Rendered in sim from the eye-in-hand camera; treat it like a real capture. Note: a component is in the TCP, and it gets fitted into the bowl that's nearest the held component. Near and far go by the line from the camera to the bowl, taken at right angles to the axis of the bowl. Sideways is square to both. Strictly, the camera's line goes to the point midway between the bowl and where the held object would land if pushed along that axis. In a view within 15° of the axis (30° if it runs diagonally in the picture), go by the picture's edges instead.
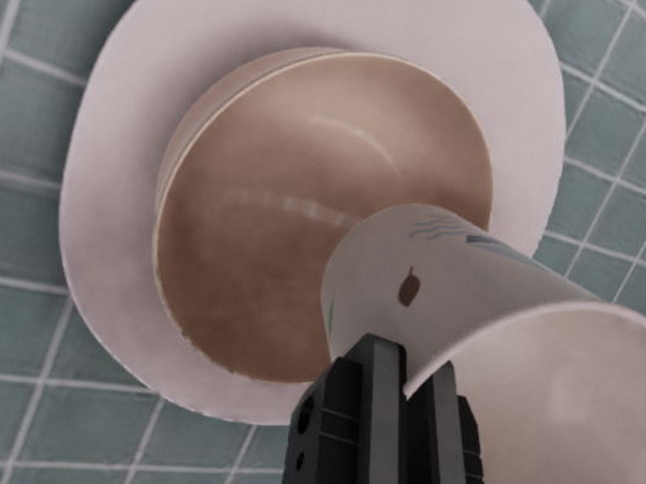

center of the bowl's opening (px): (342, 232)
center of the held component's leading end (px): (402, 281)
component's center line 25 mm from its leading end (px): (433, 325)
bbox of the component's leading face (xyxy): [320, 202, 479, 354]
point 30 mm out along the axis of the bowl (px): (383, 278)
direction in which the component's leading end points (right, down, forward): [-0.29, -0.32, 0.90]
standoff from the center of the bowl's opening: 23.1 mm
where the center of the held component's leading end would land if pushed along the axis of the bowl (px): (370, 246)
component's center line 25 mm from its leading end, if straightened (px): (445, 326)
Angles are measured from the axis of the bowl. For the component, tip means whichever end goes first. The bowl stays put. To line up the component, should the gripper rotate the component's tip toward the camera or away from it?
Rotate the tip 7° toward the camera.
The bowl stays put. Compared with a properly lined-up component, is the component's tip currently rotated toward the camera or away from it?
The tip is rotated 7° away from the camera.
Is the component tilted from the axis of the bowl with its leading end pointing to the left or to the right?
right
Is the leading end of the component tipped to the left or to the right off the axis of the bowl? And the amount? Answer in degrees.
4° right
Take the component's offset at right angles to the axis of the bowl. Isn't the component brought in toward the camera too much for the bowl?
No
